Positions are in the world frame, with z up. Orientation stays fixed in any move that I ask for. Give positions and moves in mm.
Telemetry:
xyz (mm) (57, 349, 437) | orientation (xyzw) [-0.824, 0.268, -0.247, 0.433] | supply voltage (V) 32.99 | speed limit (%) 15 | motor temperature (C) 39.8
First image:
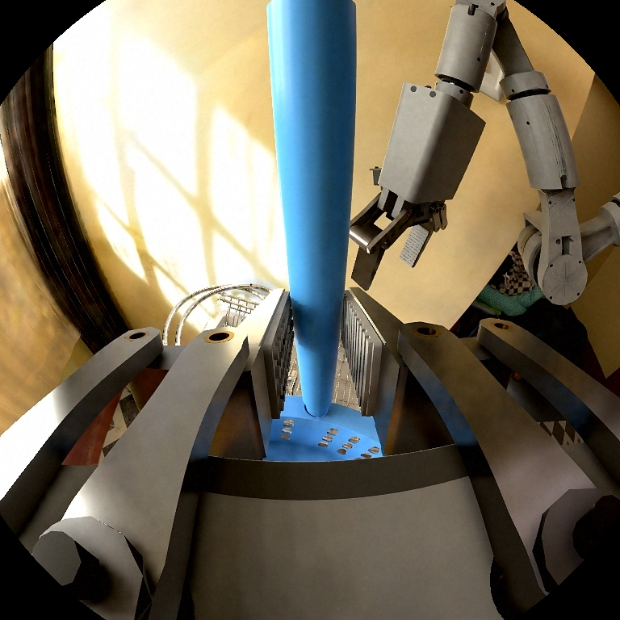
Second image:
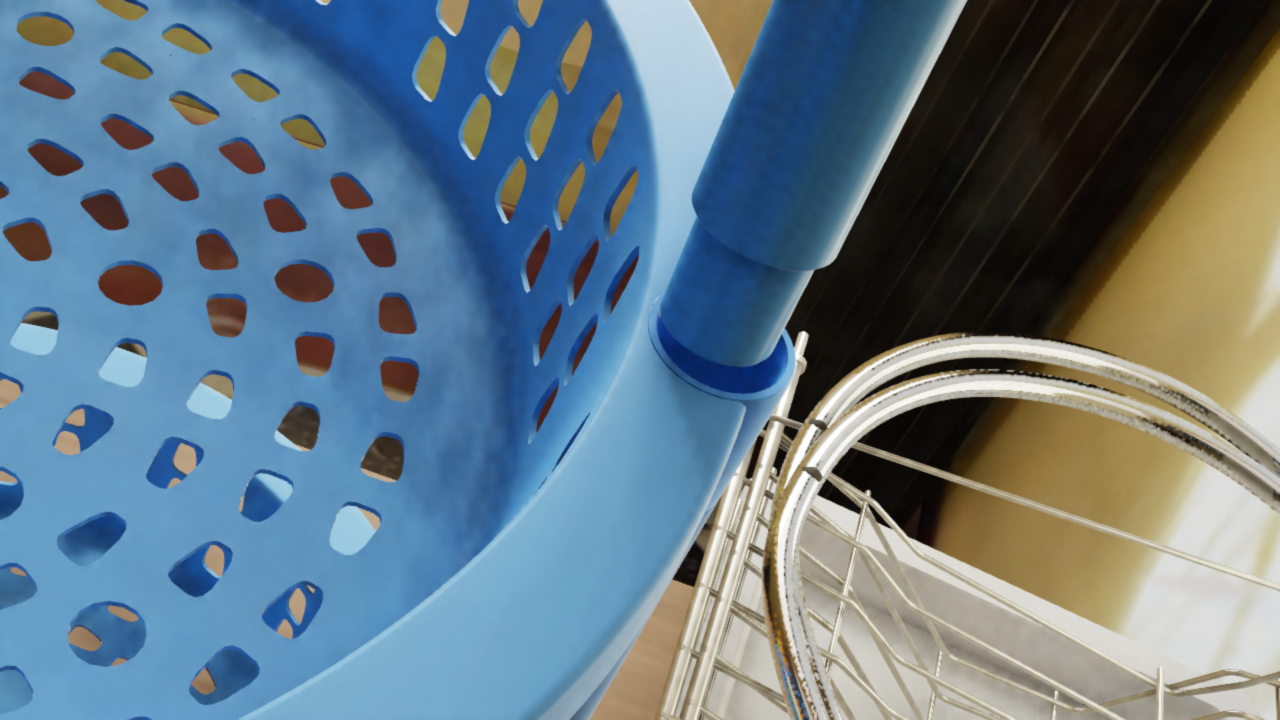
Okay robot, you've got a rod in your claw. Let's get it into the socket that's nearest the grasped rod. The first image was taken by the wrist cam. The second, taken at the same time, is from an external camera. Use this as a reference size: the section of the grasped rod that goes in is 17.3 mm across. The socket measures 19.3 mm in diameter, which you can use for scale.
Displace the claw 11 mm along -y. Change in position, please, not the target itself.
(0, -11, 0)
